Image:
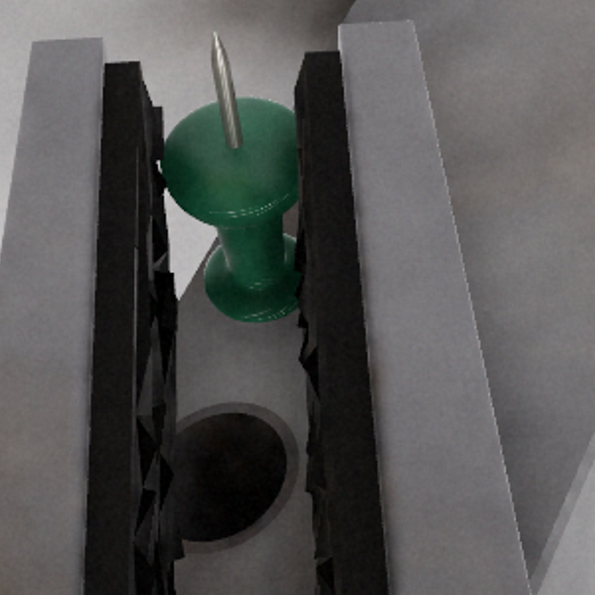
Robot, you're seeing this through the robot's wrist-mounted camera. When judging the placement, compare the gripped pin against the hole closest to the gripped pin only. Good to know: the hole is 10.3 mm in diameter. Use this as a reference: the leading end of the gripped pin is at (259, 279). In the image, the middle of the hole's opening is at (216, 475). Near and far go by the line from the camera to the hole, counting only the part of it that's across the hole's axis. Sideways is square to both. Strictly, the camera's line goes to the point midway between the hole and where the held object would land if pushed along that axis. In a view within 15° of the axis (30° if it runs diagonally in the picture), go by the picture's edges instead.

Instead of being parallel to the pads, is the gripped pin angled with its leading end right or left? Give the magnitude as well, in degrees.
4° right
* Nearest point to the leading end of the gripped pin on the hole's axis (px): (131, 353)
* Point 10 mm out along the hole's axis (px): (160, 395)
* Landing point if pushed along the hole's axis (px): (333, 408)
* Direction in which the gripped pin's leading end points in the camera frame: [0.16, 0.63, 0.76]
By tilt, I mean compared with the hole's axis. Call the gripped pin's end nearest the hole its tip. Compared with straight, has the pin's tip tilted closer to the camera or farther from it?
Farther from the camera.
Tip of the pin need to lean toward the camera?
Yes
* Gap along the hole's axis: 14.8 mm
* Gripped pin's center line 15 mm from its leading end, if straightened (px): (168, 121)
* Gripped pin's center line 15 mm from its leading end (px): (229, 120)
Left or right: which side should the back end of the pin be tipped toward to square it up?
Left
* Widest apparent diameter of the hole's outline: 149 px
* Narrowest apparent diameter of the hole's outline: 117 px
